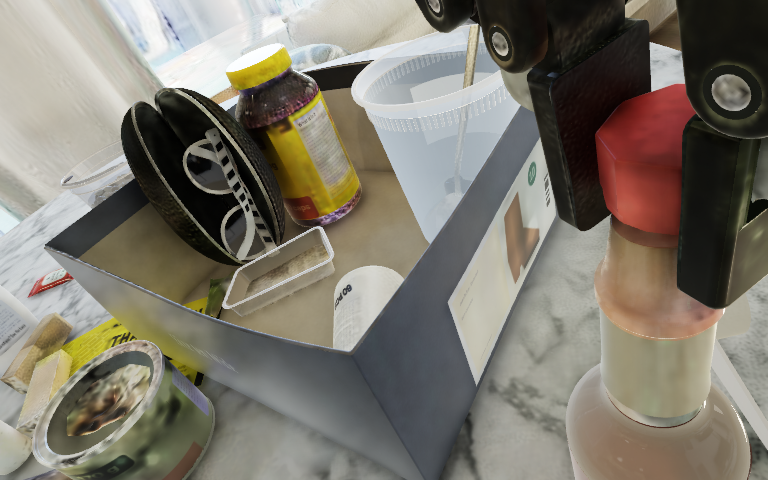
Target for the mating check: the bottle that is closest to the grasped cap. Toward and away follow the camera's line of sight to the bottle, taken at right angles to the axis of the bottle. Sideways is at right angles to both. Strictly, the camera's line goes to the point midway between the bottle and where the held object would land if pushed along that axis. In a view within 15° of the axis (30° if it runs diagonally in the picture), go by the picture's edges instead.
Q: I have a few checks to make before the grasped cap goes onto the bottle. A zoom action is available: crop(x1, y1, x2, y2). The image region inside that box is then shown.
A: crop(538, 70, 768, 300)
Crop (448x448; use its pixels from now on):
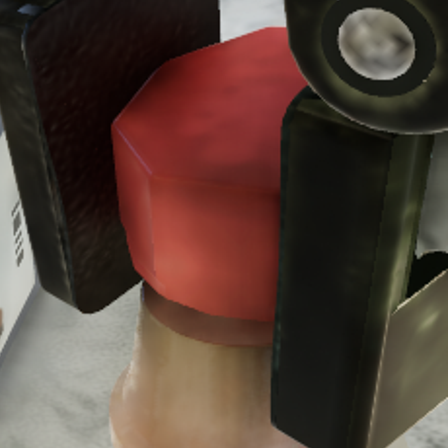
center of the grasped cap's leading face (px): (268, 229)
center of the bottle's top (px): (239, 286)
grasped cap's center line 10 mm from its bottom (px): (271, 144)
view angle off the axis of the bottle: 49.8 degrees
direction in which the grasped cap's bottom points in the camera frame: [0.38, 0.68, 0.63]
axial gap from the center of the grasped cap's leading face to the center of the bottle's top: 7.7 mm
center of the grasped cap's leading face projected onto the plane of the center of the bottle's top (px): (263, 290)
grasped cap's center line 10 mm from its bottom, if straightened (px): (275, 139)
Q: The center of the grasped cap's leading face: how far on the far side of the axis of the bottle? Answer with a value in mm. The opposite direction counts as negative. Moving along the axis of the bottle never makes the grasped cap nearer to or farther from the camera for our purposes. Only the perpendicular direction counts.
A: -0.6
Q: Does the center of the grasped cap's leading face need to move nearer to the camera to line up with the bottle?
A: no
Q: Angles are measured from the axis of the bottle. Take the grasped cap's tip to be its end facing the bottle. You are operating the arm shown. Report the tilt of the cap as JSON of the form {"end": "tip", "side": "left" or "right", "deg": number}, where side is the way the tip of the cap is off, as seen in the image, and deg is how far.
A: {"end": "tip", "side": "right", "deg": 1.6}
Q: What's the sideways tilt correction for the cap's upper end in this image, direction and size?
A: Right, 1.6°
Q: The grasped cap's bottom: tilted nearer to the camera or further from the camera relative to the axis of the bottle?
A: further
